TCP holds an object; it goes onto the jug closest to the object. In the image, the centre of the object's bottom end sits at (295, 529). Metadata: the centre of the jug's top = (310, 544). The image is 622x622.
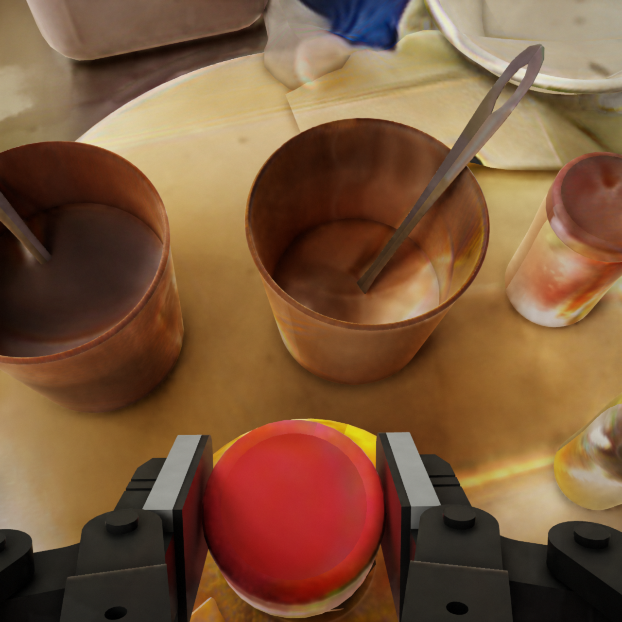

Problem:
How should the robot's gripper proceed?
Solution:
Swing the object's top 6° toward the bottom of the picture, pivoting on its lower end. Shift the object 3.4 mm right and 2.2 mm toward the bottom of the picture. Then slide it straight on.

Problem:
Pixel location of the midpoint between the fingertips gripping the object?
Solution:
(294, 487)

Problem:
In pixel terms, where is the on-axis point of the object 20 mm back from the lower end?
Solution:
(294, 505)

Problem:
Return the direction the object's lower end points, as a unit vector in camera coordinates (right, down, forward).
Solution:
[-0.01, 0.50, 0.87]

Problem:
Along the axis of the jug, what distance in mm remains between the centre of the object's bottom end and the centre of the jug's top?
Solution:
Can't tell exactly when looking along the axis: probably 4 to 22 mm. A look from the side would help.

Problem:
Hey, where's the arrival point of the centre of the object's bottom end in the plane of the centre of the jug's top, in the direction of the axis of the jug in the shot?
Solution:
(295, 534)

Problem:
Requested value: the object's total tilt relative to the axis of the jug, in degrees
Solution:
6°
